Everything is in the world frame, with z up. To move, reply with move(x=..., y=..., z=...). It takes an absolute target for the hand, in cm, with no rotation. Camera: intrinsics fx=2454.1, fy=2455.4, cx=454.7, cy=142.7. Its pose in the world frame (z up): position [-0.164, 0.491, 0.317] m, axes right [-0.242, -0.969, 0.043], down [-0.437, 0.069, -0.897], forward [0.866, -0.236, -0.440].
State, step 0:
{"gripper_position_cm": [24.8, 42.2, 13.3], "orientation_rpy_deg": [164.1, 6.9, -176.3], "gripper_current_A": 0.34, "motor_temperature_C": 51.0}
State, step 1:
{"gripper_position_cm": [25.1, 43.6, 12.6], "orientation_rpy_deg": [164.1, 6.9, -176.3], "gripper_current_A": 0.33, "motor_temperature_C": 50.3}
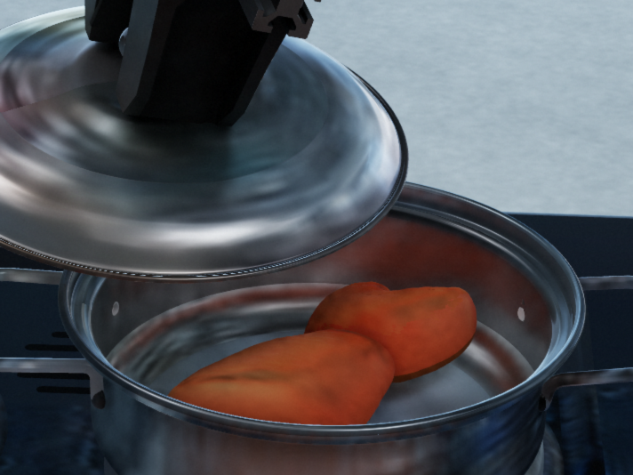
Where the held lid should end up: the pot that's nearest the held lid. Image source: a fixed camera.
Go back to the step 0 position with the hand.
move(x=24.8, y=42.2, z=13.3)
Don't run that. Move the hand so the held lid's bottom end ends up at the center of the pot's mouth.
move(x=23.6, y=40.7, z=9.9)
